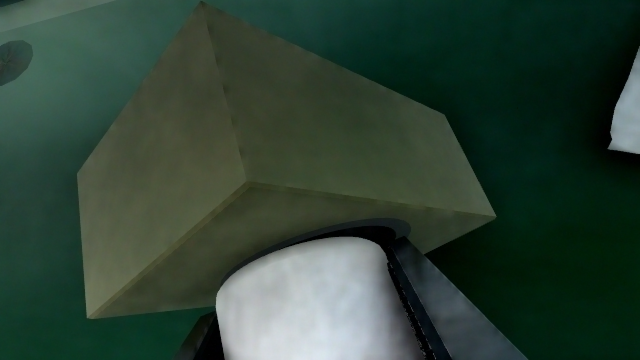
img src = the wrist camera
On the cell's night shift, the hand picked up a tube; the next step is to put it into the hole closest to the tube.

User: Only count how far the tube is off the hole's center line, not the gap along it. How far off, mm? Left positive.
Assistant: 5.5 mm

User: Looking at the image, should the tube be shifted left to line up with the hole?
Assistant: No

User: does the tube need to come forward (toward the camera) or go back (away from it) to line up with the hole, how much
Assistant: back, 8.9 mm

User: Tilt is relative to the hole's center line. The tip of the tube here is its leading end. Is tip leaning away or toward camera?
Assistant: away

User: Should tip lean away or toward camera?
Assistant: toward

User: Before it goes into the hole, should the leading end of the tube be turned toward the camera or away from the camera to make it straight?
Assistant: toward
